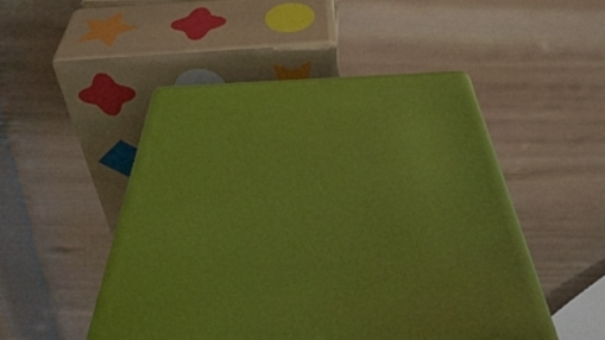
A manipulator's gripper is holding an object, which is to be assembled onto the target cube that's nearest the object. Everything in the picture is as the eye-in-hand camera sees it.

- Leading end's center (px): (317, 185)
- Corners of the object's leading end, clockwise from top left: (152, 83), (468, 66), (449, 267), (196, 281)
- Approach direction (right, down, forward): [-0.04, -0.56, 0.83]
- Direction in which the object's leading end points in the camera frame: [-0.03, -0.53, 0.85]
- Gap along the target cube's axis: 9 mm
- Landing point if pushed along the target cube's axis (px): (315, 151)
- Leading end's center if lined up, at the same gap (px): (209, 188)
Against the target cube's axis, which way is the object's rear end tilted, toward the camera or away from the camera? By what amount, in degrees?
Toward, 2 degrees
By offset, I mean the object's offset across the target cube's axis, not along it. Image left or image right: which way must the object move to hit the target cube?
Image left
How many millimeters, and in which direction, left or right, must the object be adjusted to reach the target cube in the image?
22 mm, left
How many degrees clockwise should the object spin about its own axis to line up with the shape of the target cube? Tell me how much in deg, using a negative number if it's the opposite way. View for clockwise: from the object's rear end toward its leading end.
0
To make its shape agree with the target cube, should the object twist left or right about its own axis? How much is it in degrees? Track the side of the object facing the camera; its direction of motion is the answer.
0 degrees
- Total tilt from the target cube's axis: 2 degrees
